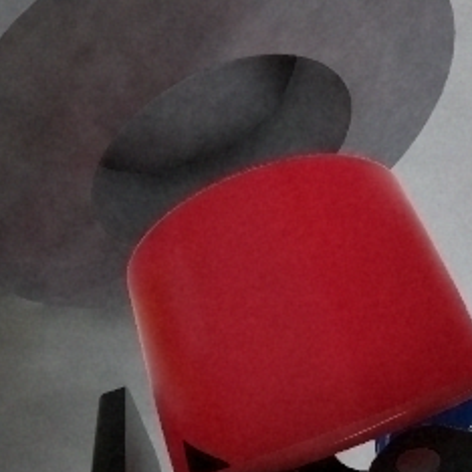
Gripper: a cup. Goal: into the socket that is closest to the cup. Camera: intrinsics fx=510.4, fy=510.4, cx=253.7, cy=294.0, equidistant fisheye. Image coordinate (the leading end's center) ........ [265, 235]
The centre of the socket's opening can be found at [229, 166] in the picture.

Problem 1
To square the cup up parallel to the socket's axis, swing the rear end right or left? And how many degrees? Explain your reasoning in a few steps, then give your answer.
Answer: Leading end at [265, 235]
30 mm back along its center line: [318, 377]
If it were straight, that would be at [336, 369]
The difference has a component of 20.0 px left
At about 5.5 px/mm, that's 20.0 / 5.5 = 3.6 mm
Its rear end leans asin(3.6 / 30) = 7° that way, so its leading end points right
So: 7 degrees right

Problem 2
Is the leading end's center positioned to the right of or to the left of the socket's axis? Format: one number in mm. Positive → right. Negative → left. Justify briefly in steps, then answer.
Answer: Leading end at [265, 235], socket at [229, 166]
Gap along the axis ≈ 18.1 mm
Pushed straight in, it lands at [228, 168]
Its miss has a component of 1.4 px left
Scale that way ≈ 4.67 px/mm
Offset = 1.4 / 4.67 = 0.3 mm
So: -0.3

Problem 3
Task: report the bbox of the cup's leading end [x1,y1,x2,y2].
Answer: [129, 148, 390, 296]

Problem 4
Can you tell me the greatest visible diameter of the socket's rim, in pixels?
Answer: 283

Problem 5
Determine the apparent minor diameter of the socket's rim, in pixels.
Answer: 160

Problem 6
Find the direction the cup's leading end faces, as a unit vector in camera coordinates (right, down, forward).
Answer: [-0.31, -0.89, 0.32]

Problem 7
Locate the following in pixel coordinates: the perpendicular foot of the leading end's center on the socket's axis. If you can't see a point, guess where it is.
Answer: [265, 233]
